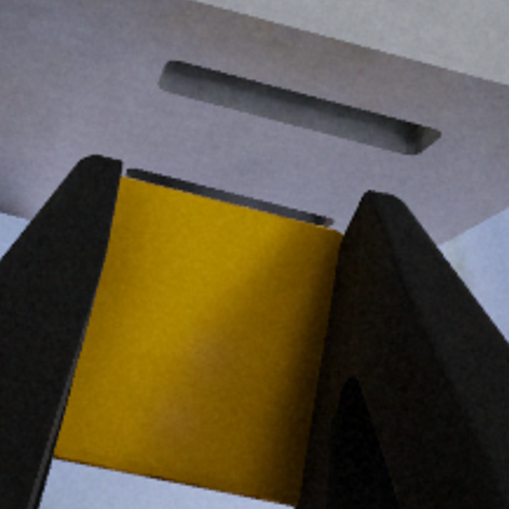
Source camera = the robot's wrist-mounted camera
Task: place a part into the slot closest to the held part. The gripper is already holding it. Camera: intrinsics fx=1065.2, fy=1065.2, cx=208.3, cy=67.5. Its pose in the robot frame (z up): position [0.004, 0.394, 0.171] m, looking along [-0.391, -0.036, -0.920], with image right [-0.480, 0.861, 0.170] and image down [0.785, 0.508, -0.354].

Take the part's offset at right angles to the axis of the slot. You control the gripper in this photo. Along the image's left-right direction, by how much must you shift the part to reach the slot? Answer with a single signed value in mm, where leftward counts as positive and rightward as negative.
-4.5 mm

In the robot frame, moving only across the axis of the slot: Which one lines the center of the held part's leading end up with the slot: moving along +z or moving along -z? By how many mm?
0.6 mm +z

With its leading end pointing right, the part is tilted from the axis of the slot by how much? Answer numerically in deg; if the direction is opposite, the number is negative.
-1

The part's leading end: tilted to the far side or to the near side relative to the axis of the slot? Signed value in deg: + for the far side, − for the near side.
-4

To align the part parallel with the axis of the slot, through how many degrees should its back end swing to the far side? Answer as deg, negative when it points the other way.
-4

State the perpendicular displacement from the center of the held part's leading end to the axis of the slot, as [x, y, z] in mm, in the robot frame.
[-1.3, 4.3, 0.6]

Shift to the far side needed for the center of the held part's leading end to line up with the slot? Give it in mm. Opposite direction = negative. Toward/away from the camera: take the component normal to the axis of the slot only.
0.1

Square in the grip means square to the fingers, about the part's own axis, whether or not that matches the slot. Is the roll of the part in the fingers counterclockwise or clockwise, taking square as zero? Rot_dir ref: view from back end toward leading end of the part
Clockwise

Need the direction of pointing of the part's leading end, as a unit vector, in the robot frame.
[-0.95, -0.31, 0.07]

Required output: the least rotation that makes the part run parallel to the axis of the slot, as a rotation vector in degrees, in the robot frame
[1, -4, -1]

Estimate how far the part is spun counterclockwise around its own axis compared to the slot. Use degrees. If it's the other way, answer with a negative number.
-6
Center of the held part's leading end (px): (225,206)
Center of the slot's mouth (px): (297,109)
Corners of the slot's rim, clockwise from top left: (166,57), (447,131), (415,157), (155,89)
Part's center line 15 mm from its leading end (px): (191,382)
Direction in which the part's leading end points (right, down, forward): [0.19, -0.93, 0.32]
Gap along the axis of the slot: 10.2 mm
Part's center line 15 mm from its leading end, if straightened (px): (188,380)
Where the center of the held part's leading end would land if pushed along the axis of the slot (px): (248,99)
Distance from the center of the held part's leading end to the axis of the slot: 4.5 mm
